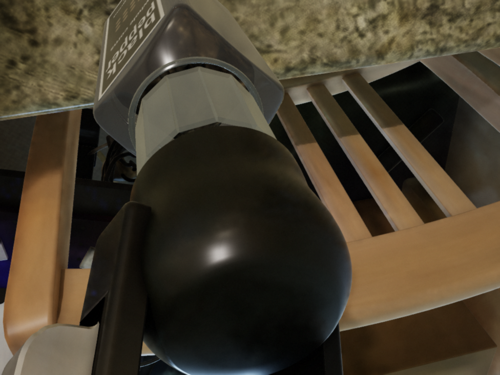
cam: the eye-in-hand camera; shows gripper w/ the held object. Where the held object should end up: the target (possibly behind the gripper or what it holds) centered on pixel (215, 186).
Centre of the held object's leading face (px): (219, 202)
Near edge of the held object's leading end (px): (198, 129)
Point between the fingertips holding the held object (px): (221, 244)
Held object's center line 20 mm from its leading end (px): (233, 254)
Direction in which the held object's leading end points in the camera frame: [-0.22, -0.59, 0.78]
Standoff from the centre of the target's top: 3.5 mm
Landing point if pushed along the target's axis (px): (217, 195)
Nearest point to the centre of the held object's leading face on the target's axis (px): (217, 193)
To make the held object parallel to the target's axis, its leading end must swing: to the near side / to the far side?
Far side
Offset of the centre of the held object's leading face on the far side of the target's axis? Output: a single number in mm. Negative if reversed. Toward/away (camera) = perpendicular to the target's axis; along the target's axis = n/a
3.0
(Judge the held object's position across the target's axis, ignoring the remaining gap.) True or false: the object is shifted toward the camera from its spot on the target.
False
